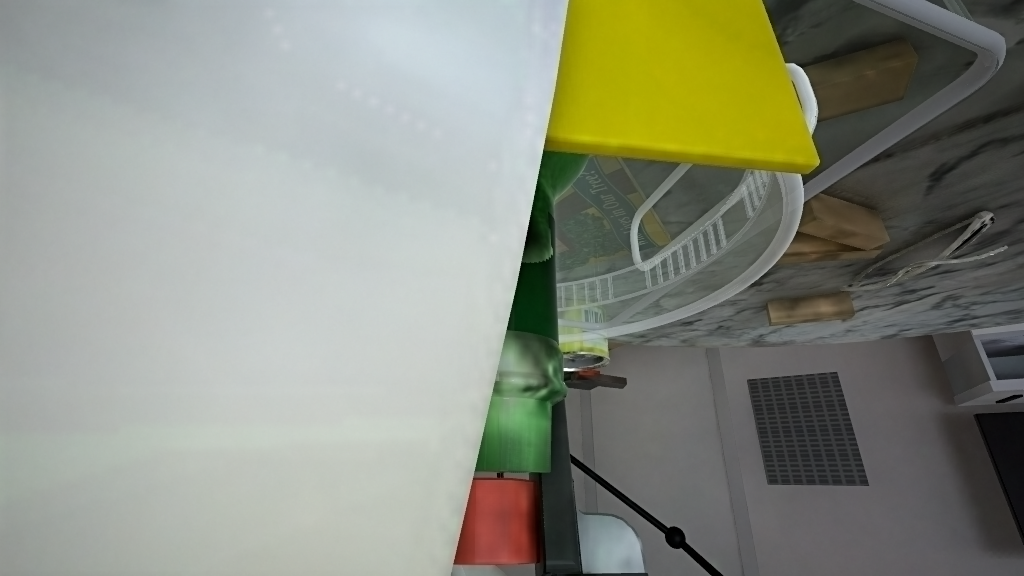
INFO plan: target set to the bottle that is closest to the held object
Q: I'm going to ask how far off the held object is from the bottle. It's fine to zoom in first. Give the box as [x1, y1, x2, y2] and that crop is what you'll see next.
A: [360, 336, 600, 576]
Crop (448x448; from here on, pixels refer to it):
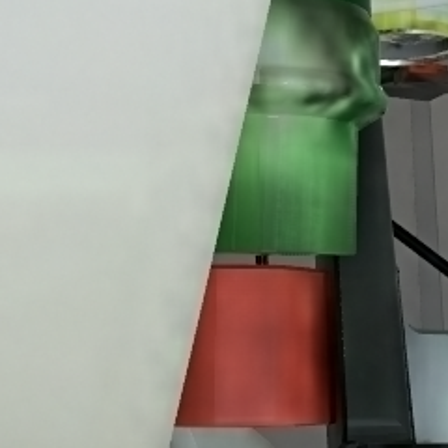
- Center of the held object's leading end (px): (236, 276)
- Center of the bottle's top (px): (261, 254)
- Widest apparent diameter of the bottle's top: 191 px
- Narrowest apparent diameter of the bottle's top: 3 px
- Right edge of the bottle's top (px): (356, 255)
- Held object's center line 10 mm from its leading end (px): (234, 375)
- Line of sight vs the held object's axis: 84°
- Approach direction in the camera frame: [0.01, -0.92, 0.39]
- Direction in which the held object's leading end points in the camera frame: [-0.01, -0.87, 0.49]
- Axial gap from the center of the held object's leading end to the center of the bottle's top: 2.2 mm
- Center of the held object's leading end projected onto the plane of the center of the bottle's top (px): (236, 255)
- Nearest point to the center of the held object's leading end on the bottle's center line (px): (260, 277)
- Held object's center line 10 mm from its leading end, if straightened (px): (233, 375)
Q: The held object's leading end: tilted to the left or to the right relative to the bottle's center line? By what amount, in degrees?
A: 1° left
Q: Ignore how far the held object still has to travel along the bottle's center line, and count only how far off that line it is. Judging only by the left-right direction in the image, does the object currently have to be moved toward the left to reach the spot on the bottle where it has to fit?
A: No
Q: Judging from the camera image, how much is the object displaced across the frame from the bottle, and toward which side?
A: 2.7 mm toward the left
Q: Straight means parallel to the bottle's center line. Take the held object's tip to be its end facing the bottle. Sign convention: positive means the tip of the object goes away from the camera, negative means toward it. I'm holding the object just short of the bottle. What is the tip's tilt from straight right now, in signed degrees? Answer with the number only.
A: 6
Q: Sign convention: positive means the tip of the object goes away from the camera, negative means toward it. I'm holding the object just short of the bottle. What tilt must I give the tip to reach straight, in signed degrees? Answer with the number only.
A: -6
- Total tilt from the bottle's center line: 6°
